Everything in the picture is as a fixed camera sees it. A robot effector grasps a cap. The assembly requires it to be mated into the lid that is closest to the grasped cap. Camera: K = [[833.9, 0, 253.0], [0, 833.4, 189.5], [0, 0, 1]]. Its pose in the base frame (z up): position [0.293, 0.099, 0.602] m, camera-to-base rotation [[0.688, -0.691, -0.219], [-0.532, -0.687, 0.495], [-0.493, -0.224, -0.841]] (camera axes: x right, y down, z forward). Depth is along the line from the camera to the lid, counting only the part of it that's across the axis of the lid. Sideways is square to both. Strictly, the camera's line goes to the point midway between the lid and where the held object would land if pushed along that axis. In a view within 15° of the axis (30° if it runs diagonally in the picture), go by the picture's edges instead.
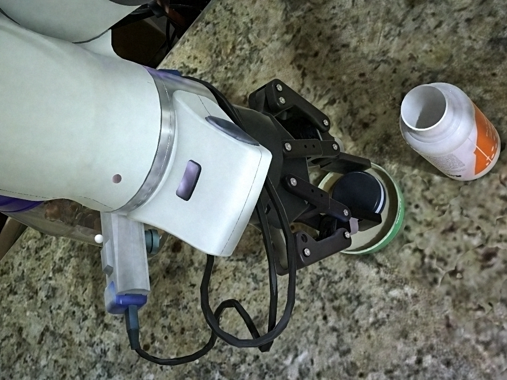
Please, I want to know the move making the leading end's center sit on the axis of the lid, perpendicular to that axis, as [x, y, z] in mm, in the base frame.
[-8.4, 1.4, 0.0]
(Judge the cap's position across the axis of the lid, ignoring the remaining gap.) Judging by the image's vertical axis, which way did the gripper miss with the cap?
Up
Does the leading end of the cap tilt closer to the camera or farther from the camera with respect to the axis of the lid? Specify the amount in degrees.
Closer, 1.5 degrees
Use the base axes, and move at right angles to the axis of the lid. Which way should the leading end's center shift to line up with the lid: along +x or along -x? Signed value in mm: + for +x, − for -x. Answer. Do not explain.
-8.4
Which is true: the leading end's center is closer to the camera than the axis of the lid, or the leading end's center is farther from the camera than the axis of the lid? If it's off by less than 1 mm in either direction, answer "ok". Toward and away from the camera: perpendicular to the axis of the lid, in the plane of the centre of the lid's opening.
Closer
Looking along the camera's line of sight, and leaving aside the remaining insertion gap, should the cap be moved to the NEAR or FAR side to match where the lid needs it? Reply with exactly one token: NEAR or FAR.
FAR
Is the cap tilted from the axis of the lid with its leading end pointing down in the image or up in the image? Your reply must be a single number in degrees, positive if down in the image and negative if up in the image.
0.0
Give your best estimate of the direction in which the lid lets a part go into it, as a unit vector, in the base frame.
[0.00, 0.00, -1.00]
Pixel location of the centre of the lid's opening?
(354, 206)
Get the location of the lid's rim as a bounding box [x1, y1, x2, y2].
[313, 162, 397, 251]
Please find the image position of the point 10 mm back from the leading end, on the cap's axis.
(356, 196)
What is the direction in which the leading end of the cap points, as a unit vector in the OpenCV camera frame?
[0.51, 0.23, 0.83]
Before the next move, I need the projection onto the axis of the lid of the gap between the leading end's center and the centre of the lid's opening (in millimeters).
2.2 mm
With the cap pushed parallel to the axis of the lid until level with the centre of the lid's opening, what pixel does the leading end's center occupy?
(363, 200)
